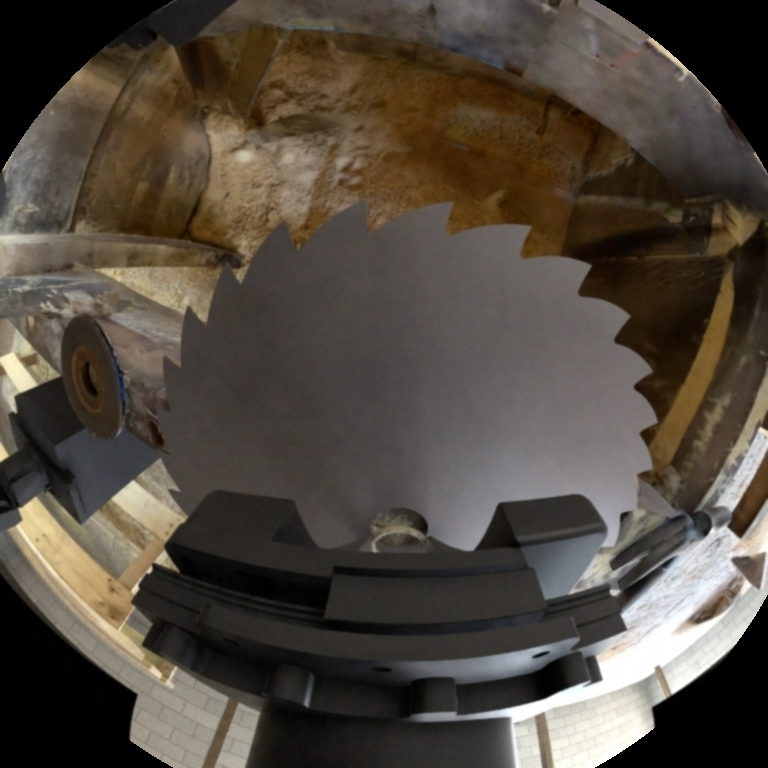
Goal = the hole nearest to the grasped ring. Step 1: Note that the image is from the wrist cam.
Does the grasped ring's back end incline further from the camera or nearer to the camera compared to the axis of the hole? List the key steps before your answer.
Leading end at (398, 544)
10 mm back along its center line: (398, 558)
If it were straight, that would be at (398, 557)
The difference has a component of 0.6 px further from the camera
At about 1.18 px/mm, that's 0.6 / 1.18 = 0.5 mm
Its back end leans asin(0.5 / 10) = 3° that way, so its leading end points nearer to the camera
Answer: Further

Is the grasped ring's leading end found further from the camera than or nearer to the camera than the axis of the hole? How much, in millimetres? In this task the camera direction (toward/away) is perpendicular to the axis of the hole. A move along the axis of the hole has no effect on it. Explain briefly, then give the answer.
Leading end at (398, 544), hole at (399, 529)
Gap along the axis ≈ 2.5 mm
Pushed straight in, it lands at (399, 540)
Its miss has a component of 11.6 px further from the camera
Scale that way ≈ 1.25 px/mm
Offset = 11.6 / 1.25 = 9.3 mm
Answer: 9.3 mm further

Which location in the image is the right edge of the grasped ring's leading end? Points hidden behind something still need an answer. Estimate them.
(427, 544)

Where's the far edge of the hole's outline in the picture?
(397, 547)

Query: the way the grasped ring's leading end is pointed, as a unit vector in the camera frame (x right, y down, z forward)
[0.06, -0.35, 0.94]

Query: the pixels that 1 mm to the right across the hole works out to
1.9

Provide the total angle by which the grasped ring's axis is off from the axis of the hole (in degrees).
3
